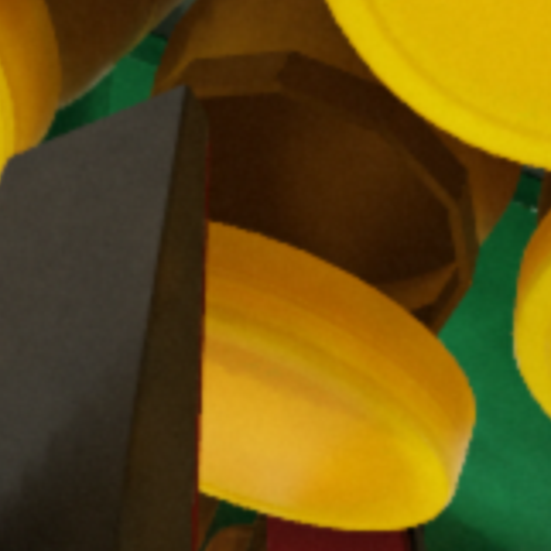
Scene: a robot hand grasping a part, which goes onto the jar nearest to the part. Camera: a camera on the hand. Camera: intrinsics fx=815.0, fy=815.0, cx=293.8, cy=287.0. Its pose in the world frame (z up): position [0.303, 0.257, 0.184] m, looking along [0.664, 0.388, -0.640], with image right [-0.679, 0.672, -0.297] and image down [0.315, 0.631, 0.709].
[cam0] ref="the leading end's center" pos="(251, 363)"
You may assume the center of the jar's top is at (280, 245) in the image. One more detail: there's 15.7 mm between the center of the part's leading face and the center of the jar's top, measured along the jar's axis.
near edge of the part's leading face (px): (304, 251)
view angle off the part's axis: 65°
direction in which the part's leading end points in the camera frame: [0.32, -0.79, 0.51]
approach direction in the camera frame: [0.30, -0.71, 0.64]
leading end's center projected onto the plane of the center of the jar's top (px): (287, 279)
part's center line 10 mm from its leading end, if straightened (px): (224, 425)
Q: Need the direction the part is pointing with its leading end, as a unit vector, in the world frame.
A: [-0.13, -0.08, -0.99]
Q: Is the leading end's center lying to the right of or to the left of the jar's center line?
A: right
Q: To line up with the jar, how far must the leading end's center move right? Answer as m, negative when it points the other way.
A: -0.003
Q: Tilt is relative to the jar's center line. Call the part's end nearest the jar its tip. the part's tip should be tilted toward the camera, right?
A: no
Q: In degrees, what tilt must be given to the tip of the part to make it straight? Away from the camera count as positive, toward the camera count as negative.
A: +9°
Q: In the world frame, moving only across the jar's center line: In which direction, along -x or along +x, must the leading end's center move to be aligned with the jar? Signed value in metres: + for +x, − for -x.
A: -0.004
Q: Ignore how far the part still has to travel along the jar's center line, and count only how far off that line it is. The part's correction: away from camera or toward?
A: Toward the camera.
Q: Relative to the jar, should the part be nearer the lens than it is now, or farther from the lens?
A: Nearer
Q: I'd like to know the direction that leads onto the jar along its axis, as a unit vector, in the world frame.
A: [0.00, 0.00, -1.00]
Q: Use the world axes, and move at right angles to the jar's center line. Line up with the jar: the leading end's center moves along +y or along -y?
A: -y
